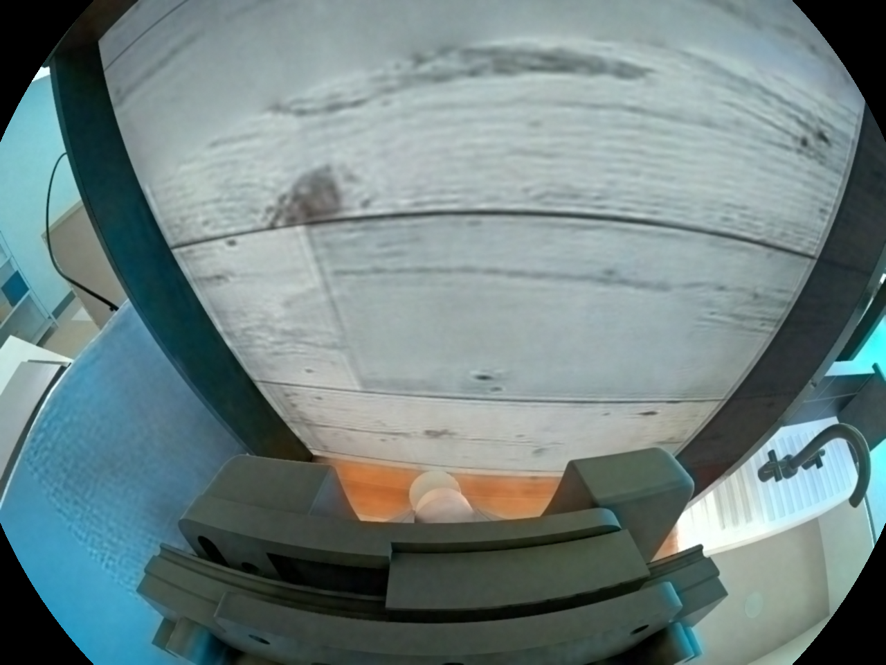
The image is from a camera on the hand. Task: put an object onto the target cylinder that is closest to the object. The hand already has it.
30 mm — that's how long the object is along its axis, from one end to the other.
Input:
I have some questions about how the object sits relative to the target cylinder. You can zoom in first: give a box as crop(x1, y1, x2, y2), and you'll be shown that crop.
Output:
crop(380, 430, 570, 620)
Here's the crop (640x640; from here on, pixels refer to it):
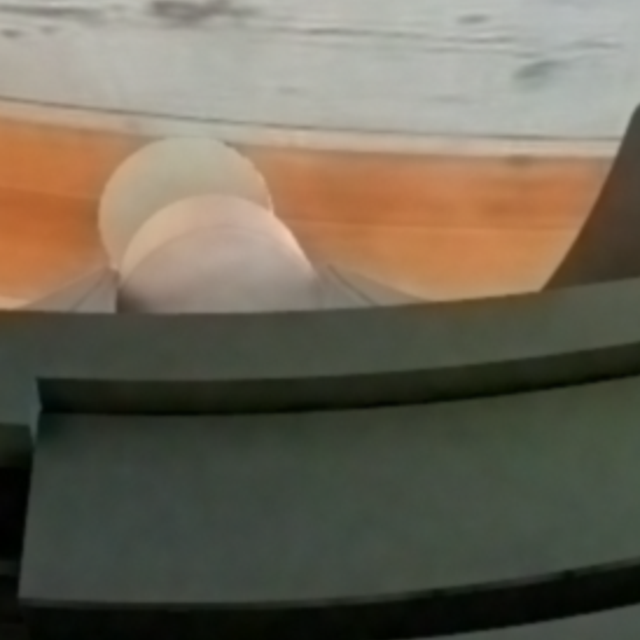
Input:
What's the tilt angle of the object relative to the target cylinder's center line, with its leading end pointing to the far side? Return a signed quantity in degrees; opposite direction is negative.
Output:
28
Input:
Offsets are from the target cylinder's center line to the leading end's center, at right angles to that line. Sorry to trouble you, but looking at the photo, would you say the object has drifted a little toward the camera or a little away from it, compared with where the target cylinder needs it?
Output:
toward
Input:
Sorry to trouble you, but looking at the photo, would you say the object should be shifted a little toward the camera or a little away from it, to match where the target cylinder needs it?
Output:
away
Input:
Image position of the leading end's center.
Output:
[213, 281]
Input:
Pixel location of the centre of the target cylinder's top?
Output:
[184, 213]
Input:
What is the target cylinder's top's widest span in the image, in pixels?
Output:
174
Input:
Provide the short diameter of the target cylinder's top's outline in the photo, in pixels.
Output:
159
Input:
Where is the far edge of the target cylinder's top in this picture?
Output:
[157, 139]
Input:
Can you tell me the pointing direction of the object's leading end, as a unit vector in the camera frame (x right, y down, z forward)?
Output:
[-0.04, 0.31, 0.95]
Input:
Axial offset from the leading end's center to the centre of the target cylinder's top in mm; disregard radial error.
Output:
9.3 mm
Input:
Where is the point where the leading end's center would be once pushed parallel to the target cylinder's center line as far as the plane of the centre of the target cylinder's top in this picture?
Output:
[218, 294]
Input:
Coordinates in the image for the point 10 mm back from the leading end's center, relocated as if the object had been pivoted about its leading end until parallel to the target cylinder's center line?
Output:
[207, 266]
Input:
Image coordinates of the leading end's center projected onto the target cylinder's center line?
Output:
[177, 196]
